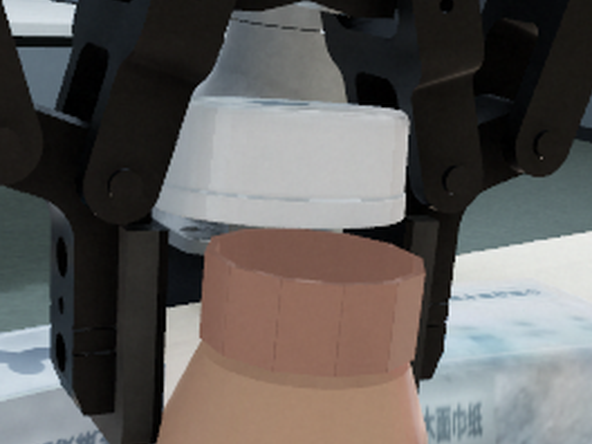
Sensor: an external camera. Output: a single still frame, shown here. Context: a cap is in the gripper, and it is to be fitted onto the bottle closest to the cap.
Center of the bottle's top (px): (316, 253)
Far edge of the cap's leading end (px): (283, 196)
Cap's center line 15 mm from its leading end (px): (284, 118)
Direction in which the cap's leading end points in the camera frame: [-0.06, 0.98, 0.19]
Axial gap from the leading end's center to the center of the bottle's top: 4.2 mm
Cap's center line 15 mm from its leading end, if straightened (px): (287, 119)
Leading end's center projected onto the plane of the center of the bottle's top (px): (277, 235)
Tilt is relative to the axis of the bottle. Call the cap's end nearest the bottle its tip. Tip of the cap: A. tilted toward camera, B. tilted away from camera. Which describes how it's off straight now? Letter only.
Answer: A
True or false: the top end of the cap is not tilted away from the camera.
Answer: False
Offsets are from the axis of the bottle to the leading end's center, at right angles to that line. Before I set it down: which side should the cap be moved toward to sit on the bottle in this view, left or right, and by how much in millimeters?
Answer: Right, 6.4 millimeters
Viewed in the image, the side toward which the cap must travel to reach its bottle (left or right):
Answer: Right
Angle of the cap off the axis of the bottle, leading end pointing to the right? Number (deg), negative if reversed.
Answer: +2
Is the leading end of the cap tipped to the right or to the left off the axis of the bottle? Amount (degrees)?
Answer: Right, 2°
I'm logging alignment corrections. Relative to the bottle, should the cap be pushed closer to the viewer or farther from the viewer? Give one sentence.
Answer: It should be pushed closer to the viewer.
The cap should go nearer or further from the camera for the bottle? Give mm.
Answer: Nearer, 9.5 mm.
